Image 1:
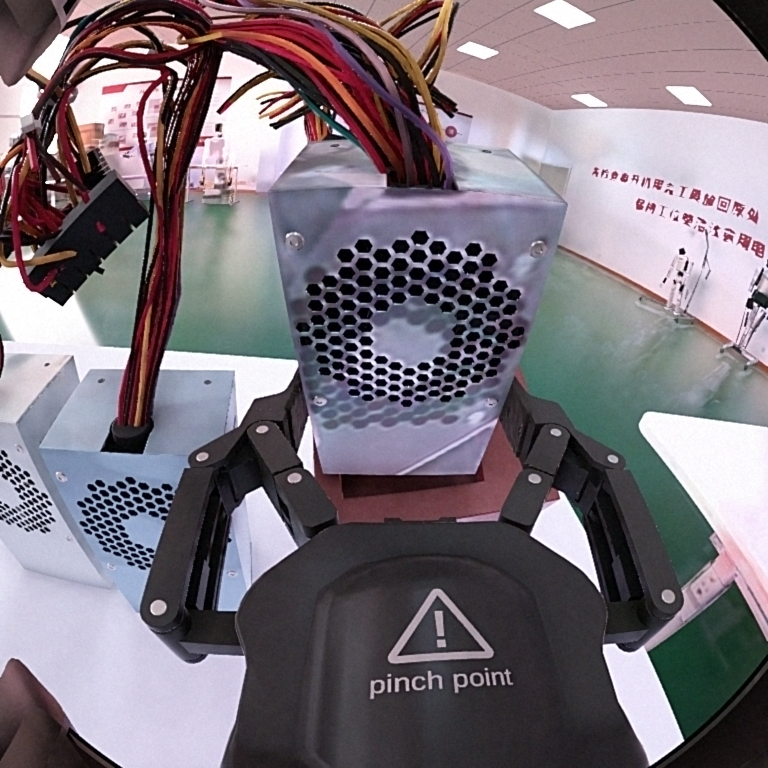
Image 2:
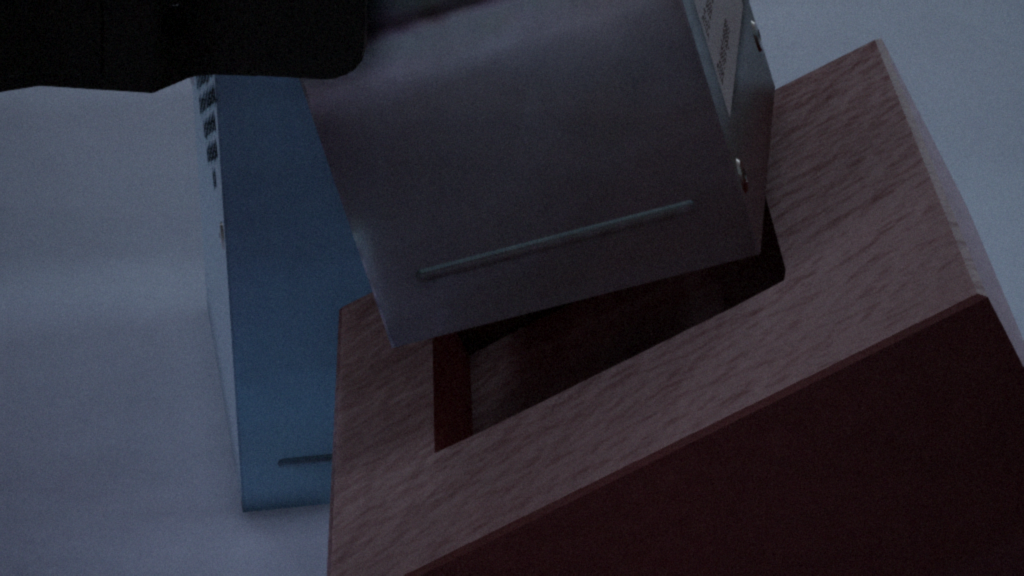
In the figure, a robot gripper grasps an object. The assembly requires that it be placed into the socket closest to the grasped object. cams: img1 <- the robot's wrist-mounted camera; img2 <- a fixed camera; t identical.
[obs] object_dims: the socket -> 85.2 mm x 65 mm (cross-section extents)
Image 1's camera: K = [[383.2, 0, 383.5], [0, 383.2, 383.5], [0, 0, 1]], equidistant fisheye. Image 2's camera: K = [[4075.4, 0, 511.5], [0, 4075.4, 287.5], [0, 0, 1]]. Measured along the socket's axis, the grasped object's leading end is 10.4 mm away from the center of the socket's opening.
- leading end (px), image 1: (398, 427)
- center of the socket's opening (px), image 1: (407, 439)
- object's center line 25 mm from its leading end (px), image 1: (400, 400)
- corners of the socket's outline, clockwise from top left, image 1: (334, 400), (463, 387), (485, 481), (341, 498)
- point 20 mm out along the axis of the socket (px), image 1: (409, 425)
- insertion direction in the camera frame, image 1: [-0.02, 0.52, 0.85]
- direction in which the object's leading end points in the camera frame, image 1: [-0.01, 0.67, 0.75]
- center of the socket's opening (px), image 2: (598, 283)
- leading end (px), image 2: (592, 212)
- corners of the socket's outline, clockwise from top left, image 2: (431, 286), (746, 128), (788, 279), (434, 454)
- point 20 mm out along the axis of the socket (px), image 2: (545, 186)
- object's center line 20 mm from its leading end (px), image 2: (558, 107)
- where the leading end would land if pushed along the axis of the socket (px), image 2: (619, 262)
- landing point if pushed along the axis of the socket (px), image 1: (397, 434)
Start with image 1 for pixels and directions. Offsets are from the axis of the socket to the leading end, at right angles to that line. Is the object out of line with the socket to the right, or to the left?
left
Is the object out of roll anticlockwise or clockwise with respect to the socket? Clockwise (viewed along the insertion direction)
clockwise
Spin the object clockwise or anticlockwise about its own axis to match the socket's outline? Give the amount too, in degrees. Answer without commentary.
7 degrees anticlockwise
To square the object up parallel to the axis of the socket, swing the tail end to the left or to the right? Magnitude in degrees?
2 degrees right
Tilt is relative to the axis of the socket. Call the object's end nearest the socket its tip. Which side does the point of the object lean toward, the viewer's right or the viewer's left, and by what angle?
The viewer's right, 2°
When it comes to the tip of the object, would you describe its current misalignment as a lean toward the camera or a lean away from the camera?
Toward
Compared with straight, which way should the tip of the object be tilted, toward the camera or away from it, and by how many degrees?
Away from the camera, 10°
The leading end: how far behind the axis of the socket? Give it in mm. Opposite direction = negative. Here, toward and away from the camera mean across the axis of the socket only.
2.8
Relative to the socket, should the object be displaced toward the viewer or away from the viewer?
Toward the viewer
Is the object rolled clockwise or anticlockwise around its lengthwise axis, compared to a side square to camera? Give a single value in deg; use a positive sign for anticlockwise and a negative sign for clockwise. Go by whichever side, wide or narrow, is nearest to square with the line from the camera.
4
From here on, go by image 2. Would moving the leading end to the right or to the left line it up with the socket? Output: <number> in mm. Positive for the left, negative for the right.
4.9
